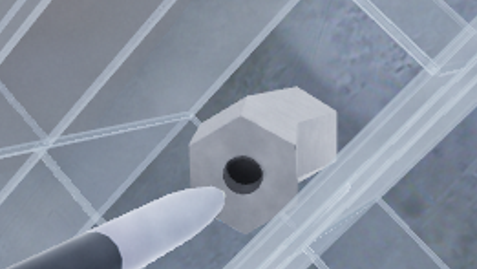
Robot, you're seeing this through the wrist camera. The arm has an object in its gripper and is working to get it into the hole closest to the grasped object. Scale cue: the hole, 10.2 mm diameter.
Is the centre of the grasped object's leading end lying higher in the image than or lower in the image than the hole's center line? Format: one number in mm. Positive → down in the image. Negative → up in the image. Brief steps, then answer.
Leading end at (220, 195), hole at (242, 175)
Gap along the axis ≈ 13.0 mm
Pushed straight in, it lands at (224, 182)
Its miss has a component of 8.3 px down in the image
Scale that way ≈ 3.86 px/mm
Offset = 8.3 / 3.86 = 2.2 mm
=> 2.2
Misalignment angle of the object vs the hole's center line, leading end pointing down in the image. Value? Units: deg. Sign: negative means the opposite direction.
4
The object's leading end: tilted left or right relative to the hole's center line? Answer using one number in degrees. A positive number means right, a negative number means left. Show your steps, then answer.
Leading end at (220, 195)
50 mm back along its center line: (142, 235)
If it were straight, that would be at (199, 258)
The difference has a component of 57.6 px left
At about 5.07 px/mm, that's 57.6 / 5.07 = 11.4 mm
Its tail end leans asin(11.4 / 50) = 13° that way, so its leading end points right
=> 13
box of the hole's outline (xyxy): [223, 155, 262, 194]
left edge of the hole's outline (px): (222, 174)
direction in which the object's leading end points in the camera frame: [0.41, -0.02, 0.91]
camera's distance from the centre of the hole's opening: 26.4 cm
